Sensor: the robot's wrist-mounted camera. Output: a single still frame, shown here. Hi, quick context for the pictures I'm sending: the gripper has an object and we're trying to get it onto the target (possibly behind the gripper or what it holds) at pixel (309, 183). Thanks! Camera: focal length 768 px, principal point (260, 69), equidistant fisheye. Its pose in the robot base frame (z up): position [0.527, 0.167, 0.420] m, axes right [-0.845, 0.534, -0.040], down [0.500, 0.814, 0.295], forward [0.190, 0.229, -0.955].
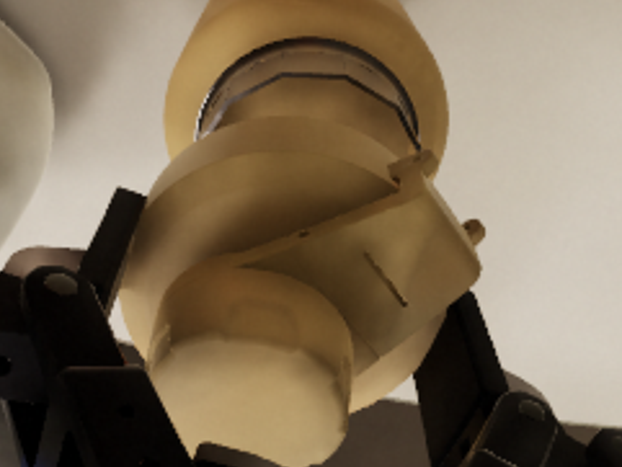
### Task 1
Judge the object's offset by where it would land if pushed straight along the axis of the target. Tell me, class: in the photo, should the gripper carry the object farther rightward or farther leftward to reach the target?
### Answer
It should carry it farther rightward.

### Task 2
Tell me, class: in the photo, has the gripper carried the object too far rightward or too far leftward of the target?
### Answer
It has carried it too far leftward.
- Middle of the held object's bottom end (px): (285, 255)
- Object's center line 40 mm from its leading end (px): (278, 363)
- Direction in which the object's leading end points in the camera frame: [0.06, -0.28, 0.96]
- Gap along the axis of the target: 32 mm

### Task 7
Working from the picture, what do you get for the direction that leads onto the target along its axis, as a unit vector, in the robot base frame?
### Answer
[0.00, 0.00, -1.00]
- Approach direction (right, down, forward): [0.04, -0.29, 0.95]

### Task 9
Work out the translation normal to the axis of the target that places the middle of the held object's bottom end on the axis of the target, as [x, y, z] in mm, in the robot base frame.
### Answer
[-6.6, 0.5, 0.0]
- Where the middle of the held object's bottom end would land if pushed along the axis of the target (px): (287, 193)

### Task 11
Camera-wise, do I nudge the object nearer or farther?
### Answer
nearer

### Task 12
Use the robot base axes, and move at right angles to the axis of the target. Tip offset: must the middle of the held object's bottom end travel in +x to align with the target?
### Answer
No
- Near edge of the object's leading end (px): (283, 113)

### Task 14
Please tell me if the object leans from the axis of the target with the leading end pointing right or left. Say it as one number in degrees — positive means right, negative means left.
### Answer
1
